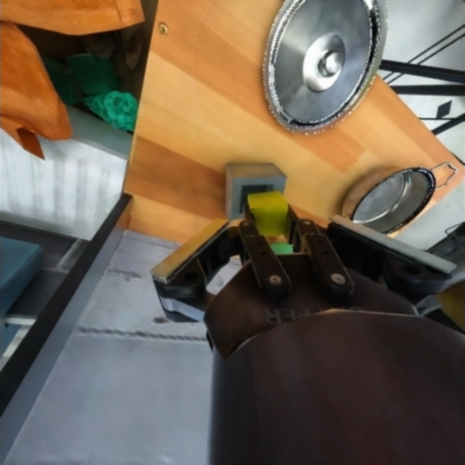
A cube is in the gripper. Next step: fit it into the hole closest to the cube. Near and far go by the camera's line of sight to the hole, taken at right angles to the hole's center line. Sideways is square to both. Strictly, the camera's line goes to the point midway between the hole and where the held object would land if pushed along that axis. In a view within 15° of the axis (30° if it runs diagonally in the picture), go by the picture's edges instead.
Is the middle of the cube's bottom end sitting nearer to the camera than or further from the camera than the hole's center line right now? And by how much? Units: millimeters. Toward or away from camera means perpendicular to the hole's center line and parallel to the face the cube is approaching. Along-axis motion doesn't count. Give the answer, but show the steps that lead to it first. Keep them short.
Leading end at (264, 206), hole at (255, 199)
Gap along the axis ≈ 7.6 mm
Pushed straight in, it lands at (262, 202)
Its miss has a component of 5.6 px further from the camera
Scale that way ≈ 0.87 px/mm
Offset = 5.6 / 0.87 = 6.4 mm
=> 6.4 mm further
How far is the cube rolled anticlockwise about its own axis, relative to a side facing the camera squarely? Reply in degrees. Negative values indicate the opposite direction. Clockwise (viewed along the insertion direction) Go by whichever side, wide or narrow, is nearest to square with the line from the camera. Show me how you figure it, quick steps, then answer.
Across its leading end, its midline runs from (248, 208) to (279, 205)
Square to the camera, that would run from (249, 212) to (279, 201)
So it's rolled about 16° clockwise
=> -16
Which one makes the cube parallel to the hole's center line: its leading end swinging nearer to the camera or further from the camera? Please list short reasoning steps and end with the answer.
Leading end at (264, 206)
20 mm back along its center line: (267, 216)
If it were straight, that would be at (270, 218)
The difference has a component of 2.6 px nearer to the camera
At about 0.91 px/mm, that's 2.6 / 0.91 = 2.9 mm
Its rear end leans asin(2.9 / 20) = 8° that way, so its leading end points further from the camera
=> Nearer
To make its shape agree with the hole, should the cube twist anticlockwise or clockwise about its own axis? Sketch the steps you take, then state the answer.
Across its leading end, its midline runs from (248, 208) to (279, 205)
Matched to the hole, that would run from (248, 206) to (279, 207)
So it's rolled about 9° anticlockwise
=> Clockwise
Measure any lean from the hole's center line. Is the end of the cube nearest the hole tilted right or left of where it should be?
right
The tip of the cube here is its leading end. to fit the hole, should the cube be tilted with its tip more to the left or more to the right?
left
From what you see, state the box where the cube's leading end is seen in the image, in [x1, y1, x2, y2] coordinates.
[247, 190, 279, 221]
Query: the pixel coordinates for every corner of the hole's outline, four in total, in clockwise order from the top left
(241, 185), (274, 184), (268, 212), (239, 213)
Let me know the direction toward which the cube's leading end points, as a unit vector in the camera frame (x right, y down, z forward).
[-0.01, -0.55, 0.84]
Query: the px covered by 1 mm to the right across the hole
1.1
